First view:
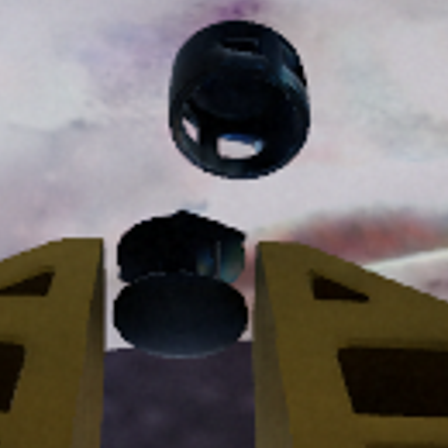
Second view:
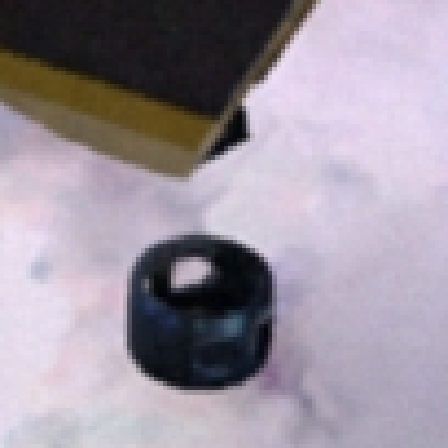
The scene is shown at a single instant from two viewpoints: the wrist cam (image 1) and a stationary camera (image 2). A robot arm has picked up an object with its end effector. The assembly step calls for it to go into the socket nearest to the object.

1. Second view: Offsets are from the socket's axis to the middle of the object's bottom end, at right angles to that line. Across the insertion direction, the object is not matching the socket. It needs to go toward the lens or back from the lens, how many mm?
Toward the lens, 7.5 mm.

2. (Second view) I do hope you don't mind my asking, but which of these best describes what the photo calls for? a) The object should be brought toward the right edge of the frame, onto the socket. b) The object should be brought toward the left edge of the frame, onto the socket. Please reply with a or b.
a

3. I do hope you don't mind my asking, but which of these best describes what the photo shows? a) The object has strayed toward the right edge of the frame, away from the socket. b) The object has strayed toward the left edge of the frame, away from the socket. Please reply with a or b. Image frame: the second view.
b

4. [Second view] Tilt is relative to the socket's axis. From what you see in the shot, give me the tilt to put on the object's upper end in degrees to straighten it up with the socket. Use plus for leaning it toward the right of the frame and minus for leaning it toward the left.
12°

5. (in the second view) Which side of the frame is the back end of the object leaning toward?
Left
